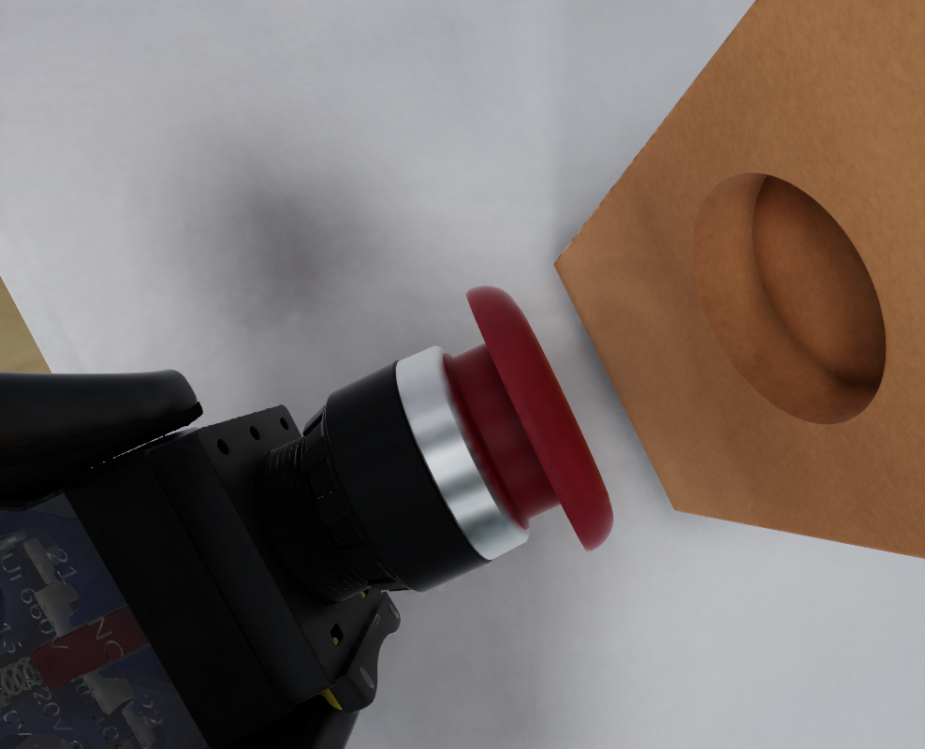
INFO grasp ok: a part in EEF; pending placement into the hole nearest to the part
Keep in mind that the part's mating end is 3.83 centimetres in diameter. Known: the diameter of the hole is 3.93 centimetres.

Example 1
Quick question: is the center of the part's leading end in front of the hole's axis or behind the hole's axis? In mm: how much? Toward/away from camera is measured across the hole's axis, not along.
Behind, 3.5 mm
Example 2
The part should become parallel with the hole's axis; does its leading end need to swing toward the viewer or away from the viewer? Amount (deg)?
Away, 13°
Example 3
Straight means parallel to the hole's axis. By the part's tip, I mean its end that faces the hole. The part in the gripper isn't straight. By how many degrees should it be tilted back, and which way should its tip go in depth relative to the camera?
13°, tip away from the camera
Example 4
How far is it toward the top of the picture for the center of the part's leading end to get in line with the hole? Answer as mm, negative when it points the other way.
-1.1
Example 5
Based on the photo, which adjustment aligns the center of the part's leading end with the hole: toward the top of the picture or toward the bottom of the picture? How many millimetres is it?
Down, 1.1 mm
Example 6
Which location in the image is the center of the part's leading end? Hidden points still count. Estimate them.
(566, 402)
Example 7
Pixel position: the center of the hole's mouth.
(774, 305)
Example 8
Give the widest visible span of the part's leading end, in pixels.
261 px
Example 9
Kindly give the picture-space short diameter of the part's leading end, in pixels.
10 px
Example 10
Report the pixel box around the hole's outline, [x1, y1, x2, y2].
[692, 173, 886, 424]
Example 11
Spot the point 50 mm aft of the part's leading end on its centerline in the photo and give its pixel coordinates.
(213, 568)
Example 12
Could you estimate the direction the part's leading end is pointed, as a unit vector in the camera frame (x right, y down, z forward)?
[0.90, -0.42, 0.10]
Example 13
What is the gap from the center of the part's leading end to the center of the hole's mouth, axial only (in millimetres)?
34.2 mm
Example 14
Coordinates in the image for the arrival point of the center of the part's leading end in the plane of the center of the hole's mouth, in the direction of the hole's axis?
(758, 305)
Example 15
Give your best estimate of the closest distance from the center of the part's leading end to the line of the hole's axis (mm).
3.6 mm
